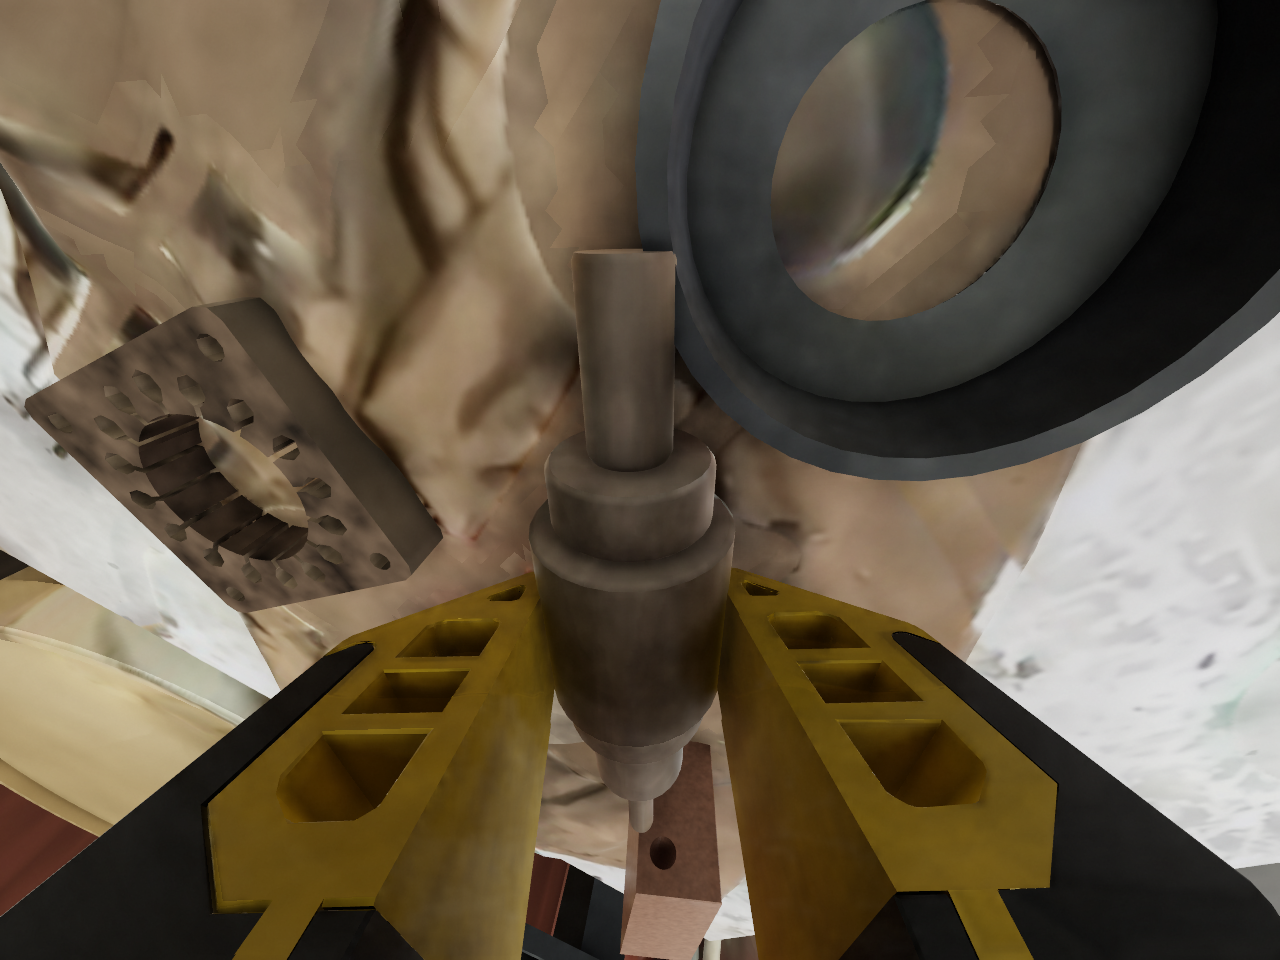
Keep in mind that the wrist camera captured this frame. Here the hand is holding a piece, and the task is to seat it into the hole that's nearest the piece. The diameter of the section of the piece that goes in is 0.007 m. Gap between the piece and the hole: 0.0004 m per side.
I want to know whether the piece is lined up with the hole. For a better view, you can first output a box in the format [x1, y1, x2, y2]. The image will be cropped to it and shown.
[550, 730, 730, 910]
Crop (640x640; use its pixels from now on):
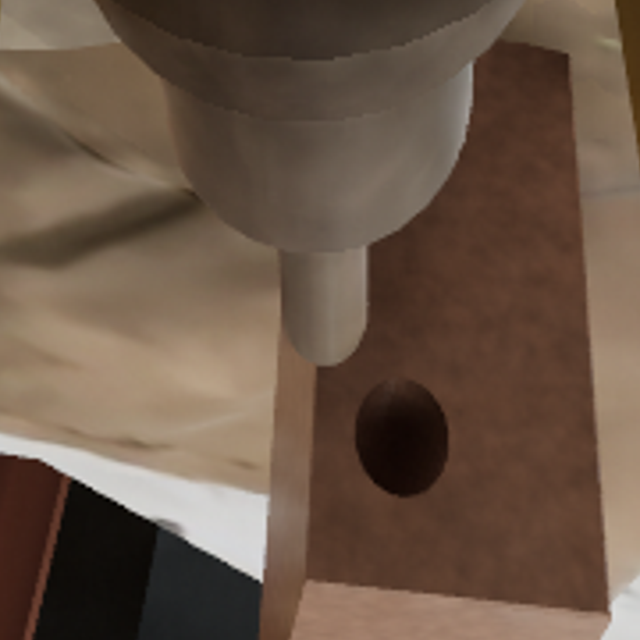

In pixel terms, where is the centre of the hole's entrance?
(402, 435)

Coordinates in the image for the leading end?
(325, 318)

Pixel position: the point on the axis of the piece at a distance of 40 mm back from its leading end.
(316, 24)

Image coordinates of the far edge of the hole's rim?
(415, 381)

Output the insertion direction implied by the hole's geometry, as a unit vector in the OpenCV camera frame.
[-0.10, 0.84, 0.53]

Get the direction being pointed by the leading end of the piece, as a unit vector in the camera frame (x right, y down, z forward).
[0.02, 0.87, 0.49]

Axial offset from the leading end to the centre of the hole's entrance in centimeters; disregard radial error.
0.71 cm

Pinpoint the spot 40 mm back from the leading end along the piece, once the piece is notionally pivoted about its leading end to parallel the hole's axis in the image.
(385, 52)

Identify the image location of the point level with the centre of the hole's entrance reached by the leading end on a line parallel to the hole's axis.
(316, 356)

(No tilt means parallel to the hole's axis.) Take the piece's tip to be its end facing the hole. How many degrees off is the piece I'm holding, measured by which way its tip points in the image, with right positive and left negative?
7°

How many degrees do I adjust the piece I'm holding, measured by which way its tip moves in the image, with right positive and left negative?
-7°

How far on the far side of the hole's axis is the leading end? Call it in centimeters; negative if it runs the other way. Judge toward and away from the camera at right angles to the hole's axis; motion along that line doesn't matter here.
+0.26

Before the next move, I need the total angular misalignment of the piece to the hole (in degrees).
7°
